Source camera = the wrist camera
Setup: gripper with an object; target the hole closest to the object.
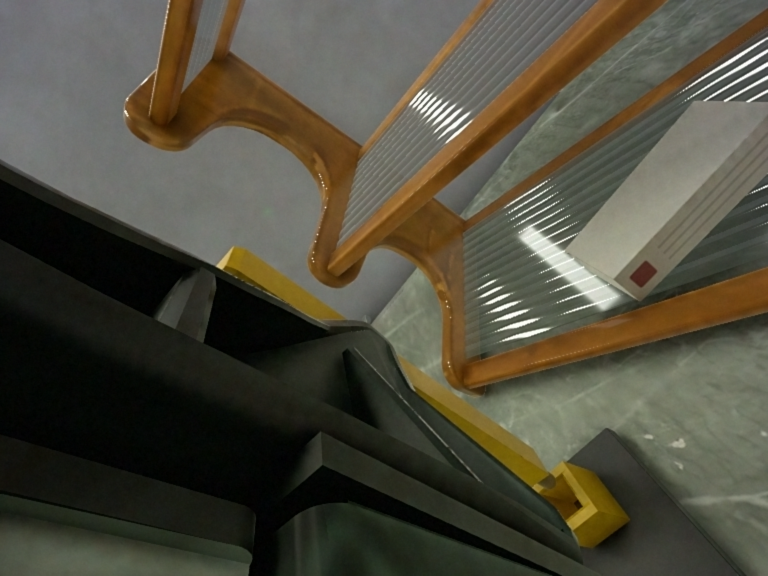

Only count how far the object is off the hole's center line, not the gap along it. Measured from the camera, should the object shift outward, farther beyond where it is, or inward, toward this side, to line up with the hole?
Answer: Inward
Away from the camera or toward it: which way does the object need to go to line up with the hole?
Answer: toward
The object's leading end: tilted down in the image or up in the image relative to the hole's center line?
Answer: Down
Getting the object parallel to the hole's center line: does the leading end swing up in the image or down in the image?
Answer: Up
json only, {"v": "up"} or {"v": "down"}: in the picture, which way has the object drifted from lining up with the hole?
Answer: {"v": "up"}
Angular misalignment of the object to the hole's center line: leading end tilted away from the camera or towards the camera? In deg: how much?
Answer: Away, 6.8 degrees
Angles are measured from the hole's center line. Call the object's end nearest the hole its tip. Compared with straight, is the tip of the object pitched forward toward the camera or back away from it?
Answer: The tip is pitched back away from the camera.
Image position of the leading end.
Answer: (550, 482)
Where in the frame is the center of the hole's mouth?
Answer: (560, 499)
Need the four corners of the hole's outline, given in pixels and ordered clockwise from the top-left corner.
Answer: (539, 493), (561, 474), (584, 506), (558, 527)
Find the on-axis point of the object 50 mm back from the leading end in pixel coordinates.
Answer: (499, 449)
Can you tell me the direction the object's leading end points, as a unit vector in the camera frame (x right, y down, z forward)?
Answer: [0.69, 0.55, 0.47]
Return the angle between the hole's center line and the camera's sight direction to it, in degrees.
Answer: 31.5 degrees
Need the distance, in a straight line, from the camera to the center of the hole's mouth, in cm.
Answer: 22.7 cm
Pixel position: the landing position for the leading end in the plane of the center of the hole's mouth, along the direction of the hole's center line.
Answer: (553, 483)
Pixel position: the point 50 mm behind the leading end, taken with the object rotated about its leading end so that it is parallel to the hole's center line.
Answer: (485, 463)
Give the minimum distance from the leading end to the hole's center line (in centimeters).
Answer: 0.76 cm
